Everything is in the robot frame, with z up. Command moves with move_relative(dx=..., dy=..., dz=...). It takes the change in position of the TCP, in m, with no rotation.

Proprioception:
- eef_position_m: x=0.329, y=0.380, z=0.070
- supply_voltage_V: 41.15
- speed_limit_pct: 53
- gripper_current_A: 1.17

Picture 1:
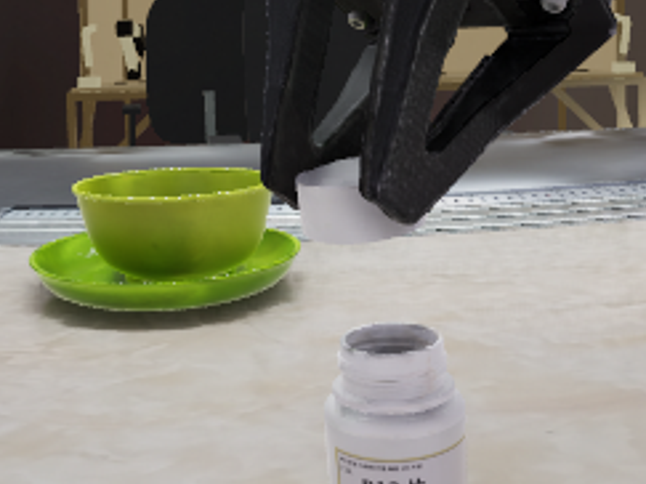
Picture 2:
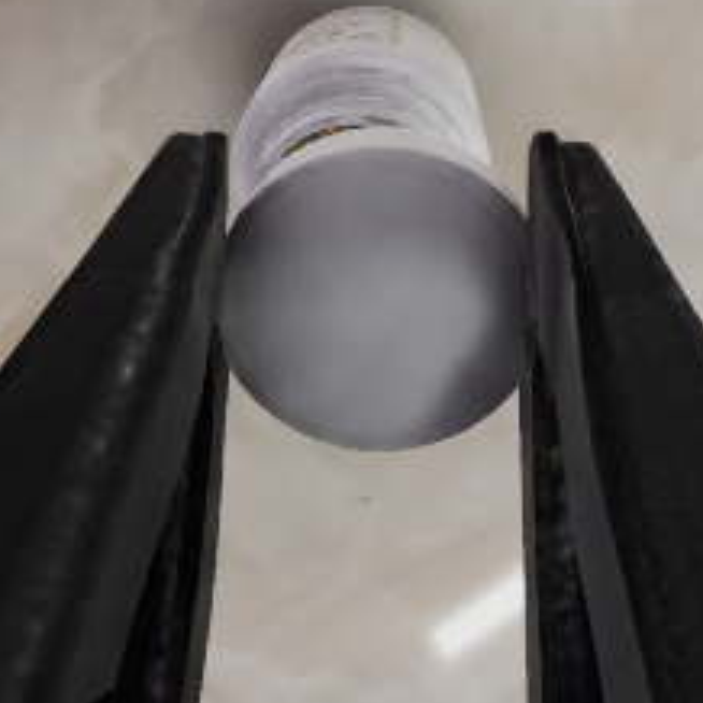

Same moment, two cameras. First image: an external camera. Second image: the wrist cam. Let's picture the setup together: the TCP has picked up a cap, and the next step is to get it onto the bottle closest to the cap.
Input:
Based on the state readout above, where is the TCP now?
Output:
x=0.329, y=0.380, z=0.070
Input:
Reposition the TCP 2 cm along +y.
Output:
move_relative(dx=0.000, dy=0.020, dz=0.000)
